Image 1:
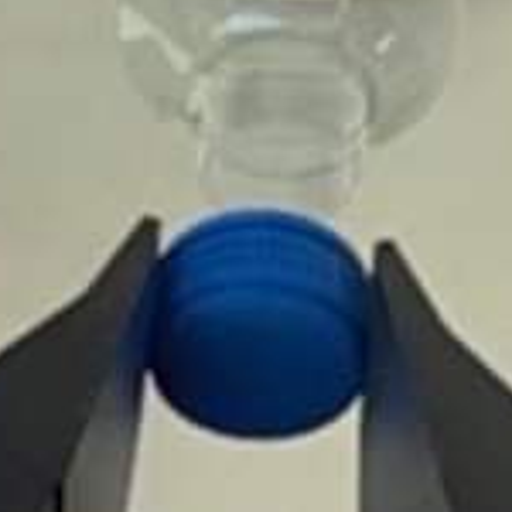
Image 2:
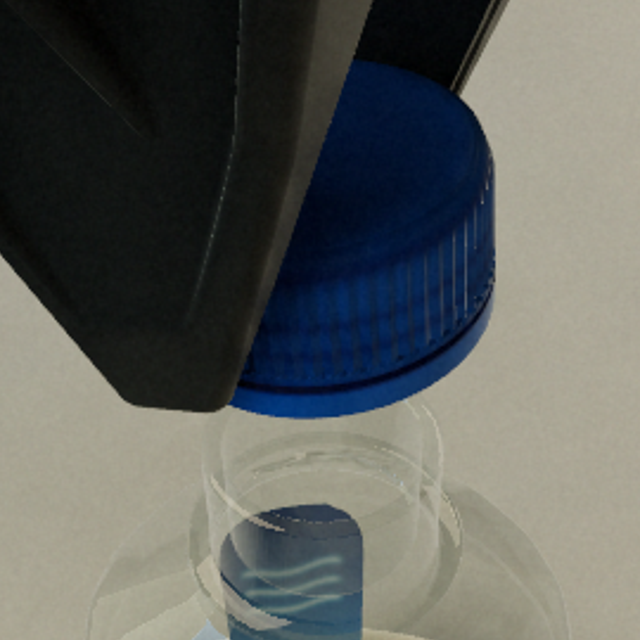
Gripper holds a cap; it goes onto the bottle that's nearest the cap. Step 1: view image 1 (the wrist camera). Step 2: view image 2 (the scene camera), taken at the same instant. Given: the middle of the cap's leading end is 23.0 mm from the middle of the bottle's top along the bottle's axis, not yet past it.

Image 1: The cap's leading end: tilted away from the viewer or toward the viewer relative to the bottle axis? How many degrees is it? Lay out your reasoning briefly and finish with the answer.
Leading end at [261, 291]
10 mm back along its center line: [259, 340]
If it were straight, that would be at [259, 344]
The difference has a component of 3.5 px toward the viewer
At about 4.54 px/mm, that's 3.5 / 4.54 = 0.8 mm
Its back end leans asin(0.8 / 10) = 5° that way, so its leading end points away from the viewer
Answer: away, 5°
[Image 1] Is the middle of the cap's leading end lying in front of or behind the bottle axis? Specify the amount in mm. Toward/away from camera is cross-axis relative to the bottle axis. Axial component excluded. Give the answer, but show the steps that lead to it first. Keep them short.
Image 1: leading end at [261, 291], bottle at [280, 176]
Image 2: leading end at [322, 299], bottle at [321, 441]
Let g be the gap along the axis, d the offset away from image 1's camera, and s the offset to the right in image 1
s ≈ -2.3 mm
In image 1 it looks 16.9 mm out along the axis: 0.68 g + 0.73 d + 0.01 s = 16.9
In image 2 it looks 13.3 mm out along the axis: 0.67 g - 0.35 d + 0.65 s = 13.3
Solving: g = 23.0 mm, d = 1.8 mm
Answer: behind, 1.8 mm
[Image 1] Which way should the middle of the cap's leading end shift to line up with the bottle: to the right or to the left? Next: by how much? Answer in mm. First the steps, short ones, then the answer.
Leading end at [261, 291], bottle at [280, 176]
Gap along the axis ≈ 23.0 mm
Pushed straight on, it lands at [265, 183]
Its miss has a component of 14.7 px to the left
Scale that way ≈ 6.35 px/mm
Offset = 14.7 / 6.35 = 2.3 mm
Answer: right, 2.3 mm
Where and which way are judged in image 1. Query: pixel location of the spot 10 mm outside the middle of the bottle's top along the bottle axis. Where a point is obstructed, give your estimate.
[279, 221]
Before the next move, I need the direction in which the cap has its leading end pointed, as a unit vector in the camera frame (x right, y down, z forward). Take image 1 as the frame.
[0.02, -0.69, 0.73]
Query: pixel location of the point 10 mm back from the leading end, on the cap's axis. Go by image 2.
[312, 211]
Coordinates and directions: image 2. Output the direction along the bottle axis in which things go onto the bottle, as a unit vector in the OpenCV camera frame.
[0.05, 0.63, 0.77]
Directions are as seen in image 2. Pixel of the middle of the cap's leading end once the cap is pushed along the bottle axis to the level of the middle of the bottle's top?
[325, 460]
